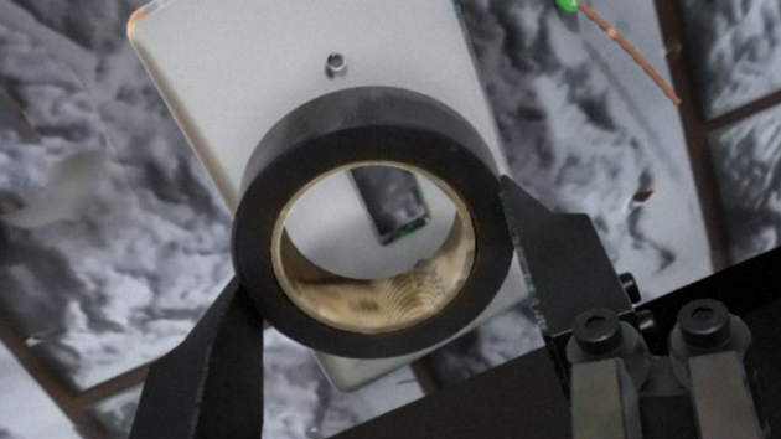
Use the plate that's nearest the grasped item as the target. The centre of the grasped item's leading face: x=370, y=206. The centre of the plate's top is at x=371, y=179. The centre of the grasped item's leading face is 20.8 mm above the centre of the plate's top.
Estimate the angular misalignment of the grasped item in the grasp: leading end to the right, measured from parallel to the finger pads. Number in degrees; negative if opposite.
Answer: 0
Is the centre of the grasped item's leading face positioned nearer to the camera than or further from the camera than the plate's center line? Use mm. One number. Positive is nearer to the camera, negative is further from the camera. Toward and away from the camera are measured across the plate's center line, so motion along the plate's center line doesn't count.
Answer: 4.7
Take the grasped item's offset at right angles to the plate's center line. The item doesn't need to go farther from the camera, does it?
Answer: Yes, it does.
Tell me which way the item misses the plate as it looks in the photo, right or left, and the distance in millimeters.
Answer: Left, 1.9 millimeters
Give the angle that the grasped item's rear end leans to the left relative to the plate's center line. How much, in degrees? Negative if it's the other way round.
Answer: 7
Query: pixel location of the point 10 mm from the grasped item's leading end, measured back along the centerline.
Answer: x=372, y=231
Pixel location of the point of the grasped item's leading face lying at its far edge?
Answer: x=402, y=307
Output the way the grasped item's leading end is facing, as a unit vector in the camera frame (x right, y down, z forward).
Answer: [-0.05, -0.53, 0.84]
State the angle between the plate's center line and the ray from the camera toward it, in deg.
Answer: 28
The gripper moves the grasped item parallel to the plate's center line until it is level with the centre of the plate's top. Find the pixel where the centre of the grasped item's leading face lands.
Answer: x=358, y=165
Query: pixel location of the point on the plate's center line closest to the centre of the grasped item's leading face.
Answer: x=384, y=221
